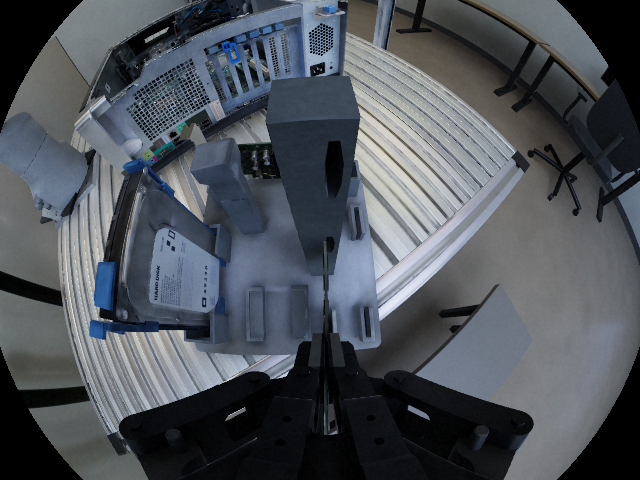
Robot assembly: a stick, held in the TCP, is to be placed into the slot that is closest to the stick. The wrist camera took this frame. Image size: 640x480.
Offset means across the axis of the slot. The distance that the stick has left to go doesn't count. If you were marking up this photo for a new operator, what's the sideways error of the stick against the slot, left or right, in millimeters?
Left, 3.1 mm

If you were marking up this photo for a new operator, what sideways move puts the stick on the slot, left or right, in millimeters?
Right, 3.1 mm

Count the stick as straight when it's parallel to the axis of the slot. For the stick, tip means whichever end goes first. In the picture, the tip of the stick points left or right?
right

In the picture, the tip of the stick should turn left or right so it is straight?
left

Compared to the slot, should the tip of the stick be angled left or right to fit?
Left.

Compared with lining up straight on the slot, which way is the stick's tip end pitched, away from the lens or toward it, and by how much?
Toward the lens, 2°

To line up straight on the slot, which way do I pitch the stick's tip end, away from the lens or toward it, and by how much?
Away from the lens, 2°

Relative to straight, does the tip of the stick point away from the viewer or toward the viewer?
toward
